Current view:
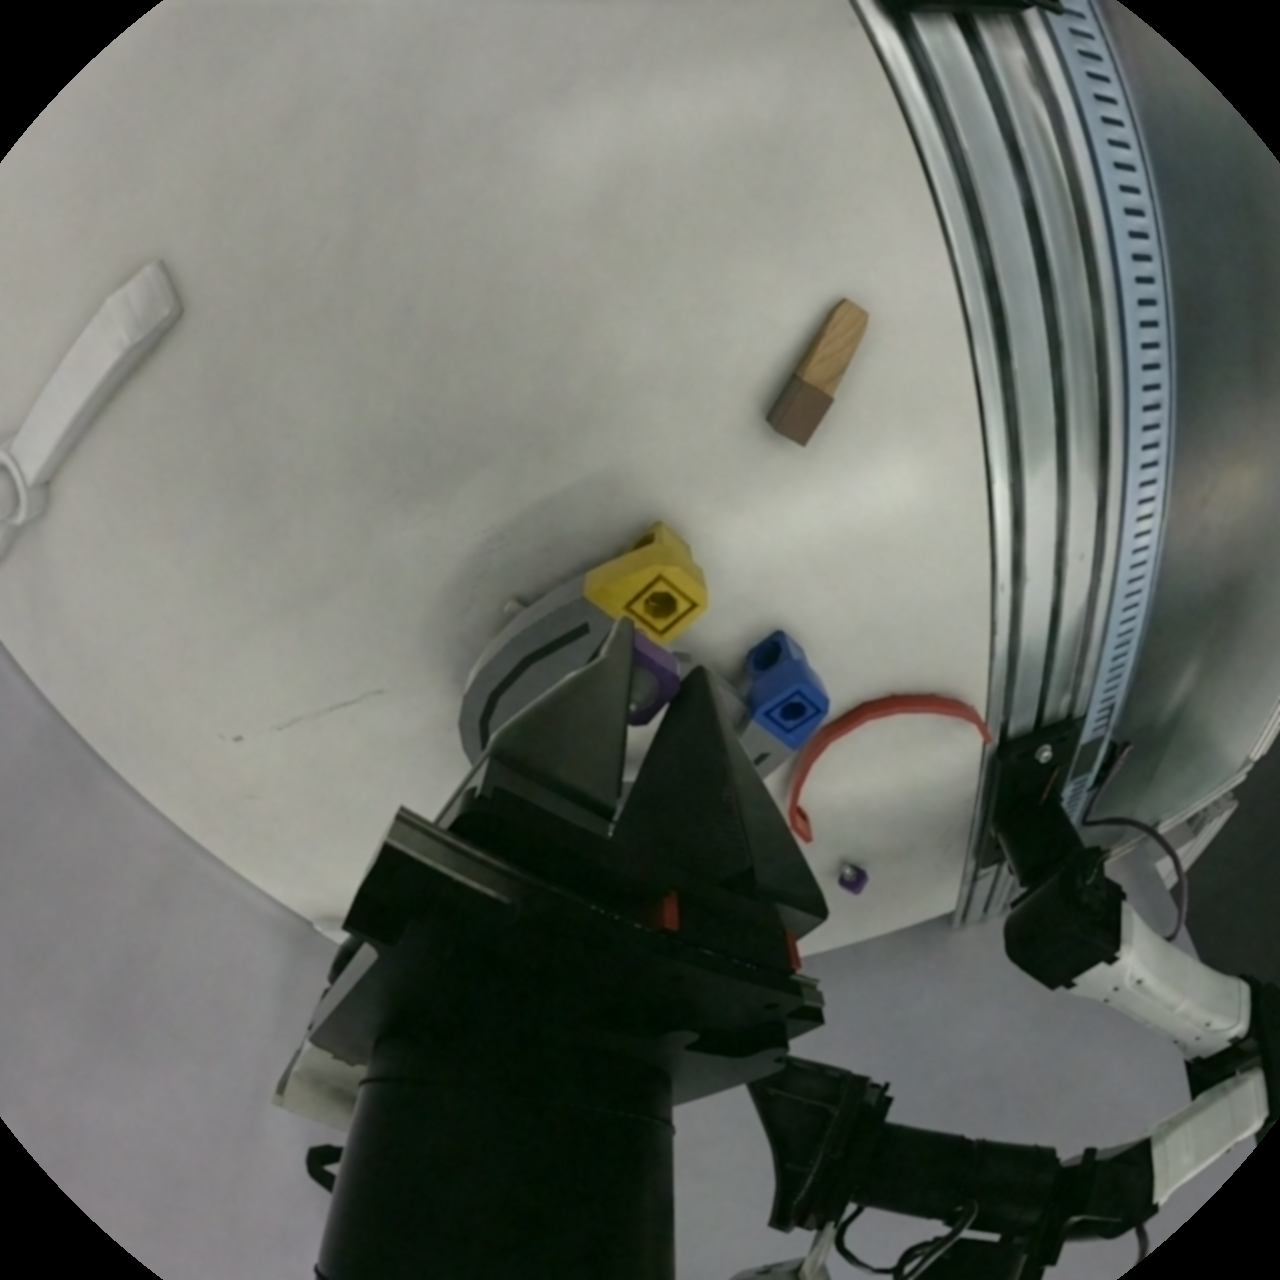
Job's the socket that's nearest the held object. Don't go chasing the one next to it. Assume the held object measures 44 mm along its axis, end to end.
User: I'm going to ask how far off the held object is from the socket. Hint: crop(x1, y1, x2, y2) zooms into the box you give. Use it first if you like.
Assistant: crop(570, 520, 740, 690)
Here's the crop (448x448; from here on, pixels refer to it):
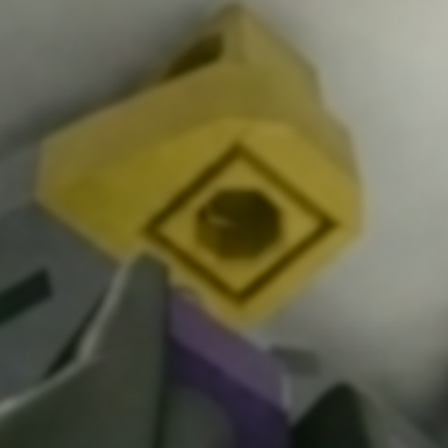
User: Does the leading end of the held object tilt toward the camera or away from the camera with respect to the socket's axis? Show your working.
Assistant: If it were straight, the held object would be seen about 37° from end-on
It's seen about 26° from end-on
Its tail end leans 37 - 26 = 11° toward the camera, so its leading end points away from the camera
Answer: Away
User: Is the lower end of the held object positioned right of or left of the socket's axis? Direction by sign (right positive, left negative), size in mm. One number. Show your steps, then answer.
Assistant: Leading end at (176,300), socket at (238,227)
Gap along the axis ≈ 21.2 mm
Pushed straight in, it lands at (174,205)
Its miss has a component of 62.6 px left
Scale that way ≈ 7.37 px/mm
Offset = 62.6 / 7.37 = 8.5 mm
Answer: -8.5
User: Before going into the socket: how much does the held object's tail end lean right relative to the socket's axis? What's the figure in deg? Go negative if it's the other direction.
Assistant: -2
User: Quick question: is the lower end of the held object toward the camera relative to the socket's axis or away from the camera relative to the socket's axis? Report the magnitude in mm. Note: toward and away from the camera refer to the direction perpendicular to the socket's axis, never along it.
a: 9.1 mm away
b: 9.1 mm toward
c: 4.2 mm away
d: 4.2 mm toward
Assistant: d
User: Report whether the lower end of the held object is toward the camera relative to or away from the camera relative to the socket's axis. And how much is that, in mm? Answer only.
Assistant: Toward, 4.2 mm
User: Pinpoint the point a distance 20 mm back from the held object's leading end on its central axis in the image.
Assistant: (170,378)
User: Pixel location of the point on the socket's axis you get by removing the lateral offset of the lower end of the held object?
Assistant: (246,324)
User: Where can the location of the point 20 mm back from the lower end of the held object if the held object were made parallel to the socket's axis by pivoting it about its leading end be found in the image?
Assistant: (179,408)
